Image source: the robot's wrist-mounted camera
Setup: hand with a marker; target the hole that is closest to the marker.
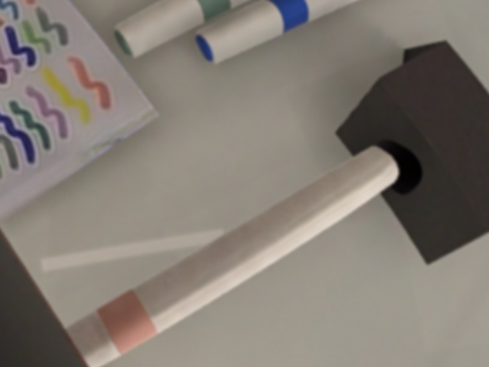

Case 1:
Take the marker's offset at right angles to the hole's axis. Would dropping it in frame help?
Yes

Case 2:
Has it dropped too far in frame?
No

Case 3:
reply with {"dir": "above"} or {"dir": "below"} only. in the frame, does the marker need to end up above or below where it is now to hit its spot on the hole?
{"dir": "below"}

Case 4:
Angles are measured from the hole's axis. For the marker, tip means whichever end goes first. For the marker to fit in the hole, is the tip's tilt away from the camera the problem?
No

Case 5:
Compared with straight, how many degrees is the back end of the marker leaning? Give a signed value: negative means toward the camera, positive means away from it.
+11°

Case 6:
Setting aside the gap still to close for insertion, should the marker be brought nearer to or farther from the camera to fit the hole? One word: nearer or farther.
farther

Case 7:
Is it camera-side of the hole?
Yes.

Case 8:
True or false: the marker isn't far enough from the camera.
True
